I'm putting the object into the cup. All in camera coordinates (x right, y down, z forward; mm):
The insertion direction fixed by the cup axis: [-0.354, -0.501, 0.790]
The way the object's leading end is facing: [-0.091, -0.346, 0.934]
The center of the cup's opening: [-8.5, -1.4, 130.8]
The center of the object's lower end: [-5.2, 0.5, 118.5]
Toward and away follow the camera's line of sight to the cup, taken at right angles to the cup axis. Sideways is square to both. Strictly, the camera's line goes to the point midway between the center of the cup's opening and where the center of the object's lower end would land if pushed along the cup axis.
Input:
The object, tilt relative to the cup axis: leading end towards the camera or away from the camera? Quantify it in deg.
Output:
Away, 17.5°
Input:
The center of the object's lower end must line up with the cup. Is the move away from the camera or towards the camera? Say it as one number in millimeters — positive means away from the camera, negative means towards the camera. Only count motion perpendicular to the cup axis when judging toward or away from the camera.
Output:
4.9
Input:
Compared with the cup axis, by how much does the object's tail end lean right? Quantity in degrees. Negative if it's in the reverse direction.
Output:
-8.5
